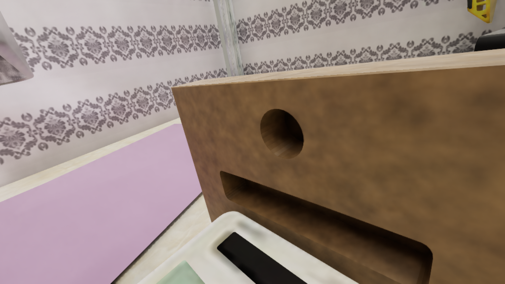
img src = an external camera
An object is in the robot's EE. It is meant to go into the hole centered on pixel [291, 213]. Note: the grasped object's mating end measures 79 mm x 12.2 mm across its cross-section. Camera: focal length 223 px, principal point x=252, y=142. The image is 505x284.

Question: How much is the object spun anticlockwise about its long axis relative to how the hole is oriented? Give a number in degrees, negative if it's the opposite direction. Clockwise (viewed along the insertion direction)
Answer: 2
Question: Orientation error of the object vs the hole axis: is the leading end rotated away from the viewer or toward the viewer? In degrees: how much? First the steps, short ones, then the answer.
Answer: If it were straight, the object would be seen about 59° from end-on
It's seen about 66° from end-on
Its tail end leans 66 - 59 = 7° away from the viewer, so its leading end points toward the viewer
Answer: toward, 7°
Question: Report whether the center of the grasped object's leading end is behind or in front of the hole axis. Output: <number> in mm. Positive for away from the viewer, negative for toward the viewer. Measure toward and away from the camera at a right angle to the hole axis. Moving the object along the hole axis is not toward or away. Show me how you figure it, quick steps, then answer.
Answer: Leading end at x=295, y=252, hole at x=291, y=213
Gap along the axis ≈ 4.0 mm
Pushed straight in, it lands at x=301, y=245
Its miss has a component of 15.2 px away from the viewer
Scale that way ≈ 1.48 px/mm
Offset = 15.2 / 1.48 = 10.3 mm
Answer: 10.3
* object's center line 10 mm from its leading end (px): x=279, y=272
